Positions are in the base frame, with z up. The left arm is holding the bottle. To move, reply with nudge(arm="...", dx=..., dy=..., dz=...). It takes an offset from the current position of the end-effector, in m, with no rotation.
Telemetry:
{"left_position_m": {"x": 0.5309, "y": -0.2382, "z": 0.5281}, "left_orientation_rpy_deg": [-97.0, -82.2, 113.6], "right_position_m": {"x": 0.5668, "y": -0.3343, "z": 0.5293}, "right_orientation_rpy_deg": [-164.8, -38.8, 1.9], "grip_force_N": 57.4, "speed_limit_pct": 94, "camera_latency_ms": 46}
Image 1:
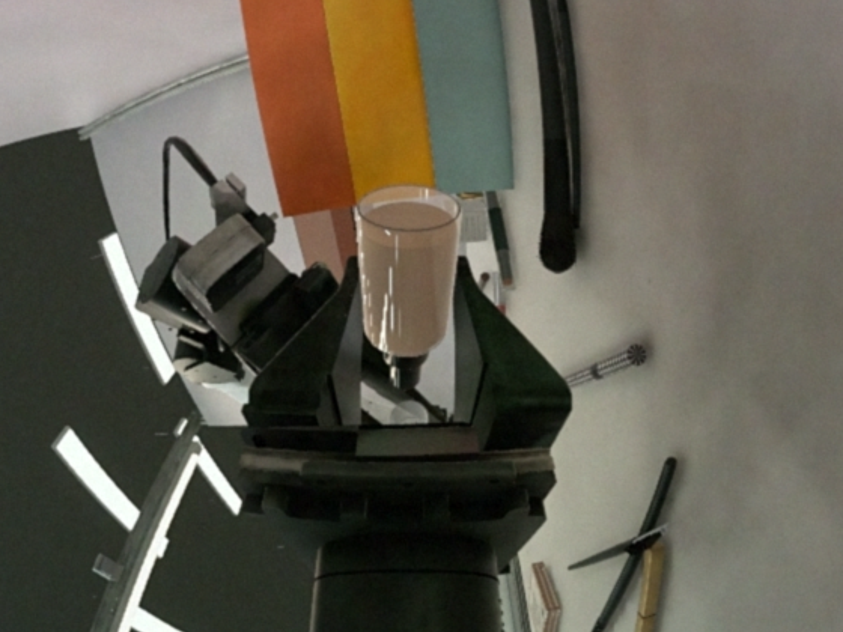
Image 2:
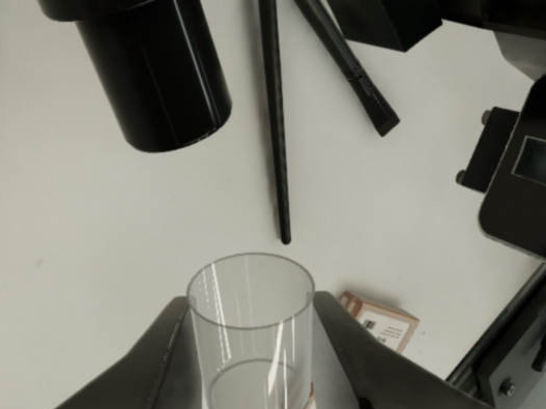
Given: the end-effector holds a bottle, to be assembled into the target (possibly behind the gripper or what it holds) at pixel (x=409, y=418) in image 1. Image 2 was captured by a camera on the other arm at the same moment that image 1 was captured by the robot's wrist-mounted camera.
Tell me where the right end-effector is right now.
{"x": 0.5668, "y": -0.3343, "z": 0.5293}
